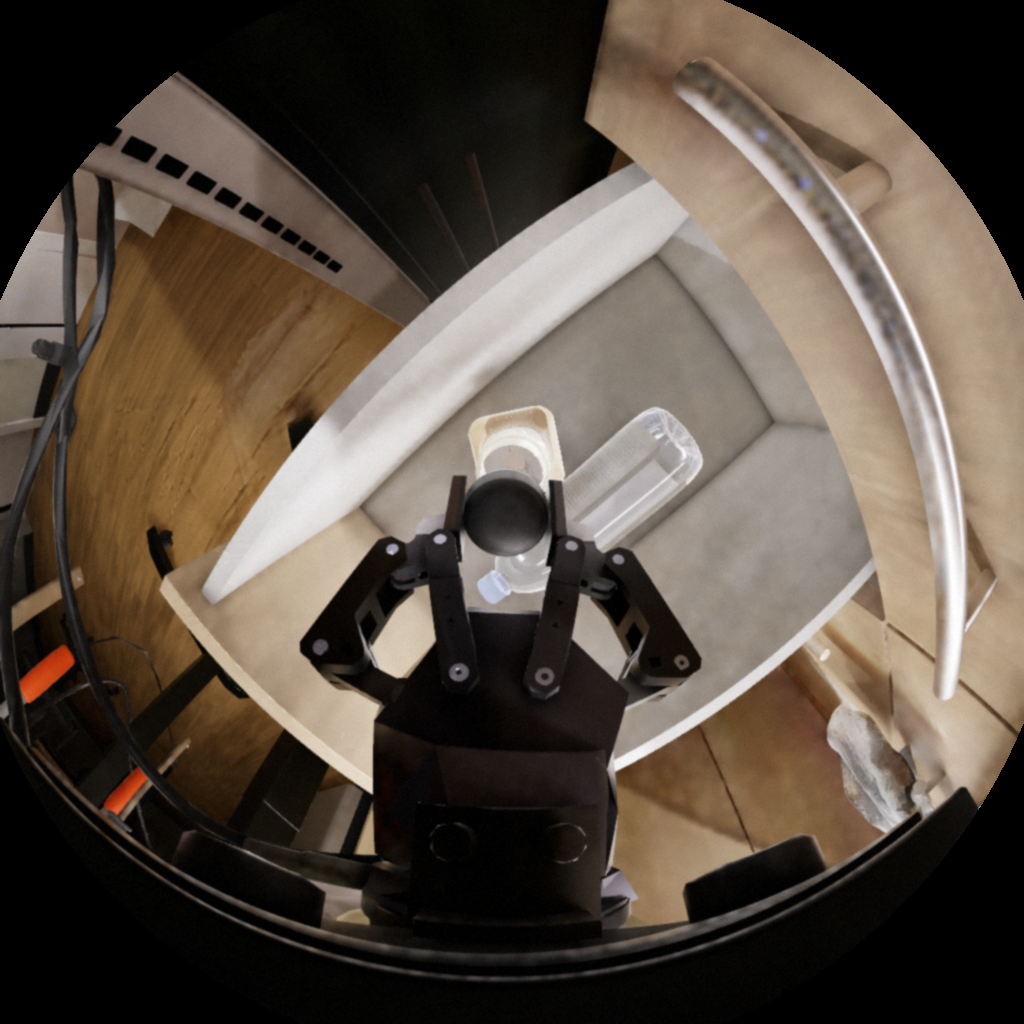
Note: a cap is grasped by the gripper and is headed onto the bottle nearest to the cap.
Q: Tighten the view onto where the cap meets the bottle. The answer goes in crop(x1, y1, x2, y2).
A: crop(410, 410, 630, 630)
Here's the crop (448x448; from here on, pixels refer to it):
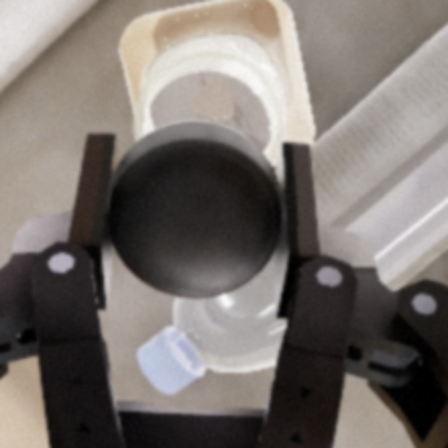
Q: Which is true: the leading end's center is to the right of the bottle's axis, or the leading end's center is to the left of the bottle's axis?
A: left
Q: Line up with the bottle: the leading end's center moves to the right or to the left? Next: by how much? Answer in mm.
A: right, 3 mm
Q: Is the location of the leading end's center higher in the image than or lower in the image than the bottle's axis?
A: lower
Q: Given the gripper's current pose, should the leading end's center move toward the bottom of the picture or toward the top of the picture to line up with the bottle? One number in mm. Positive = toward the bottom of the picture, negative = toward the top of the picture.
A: -15
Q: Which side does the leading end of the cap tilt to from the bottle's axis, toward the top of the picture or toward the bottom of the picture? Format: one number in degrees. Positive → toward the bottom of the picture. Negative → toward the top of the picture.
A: -6
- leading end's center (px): [195, 199]
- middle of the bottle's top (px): [207, 136]
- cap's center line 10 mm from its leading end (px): [194, 215]
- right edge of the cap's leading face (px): [278, 198]
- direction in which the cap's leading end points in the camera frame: [-0.01, -0.37, 0.93]
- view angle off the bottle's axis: 11°
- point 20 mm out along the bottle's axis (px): [203, 153]
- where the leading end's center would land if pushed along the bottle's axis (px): [195, 196]
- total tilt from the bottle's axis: 7°
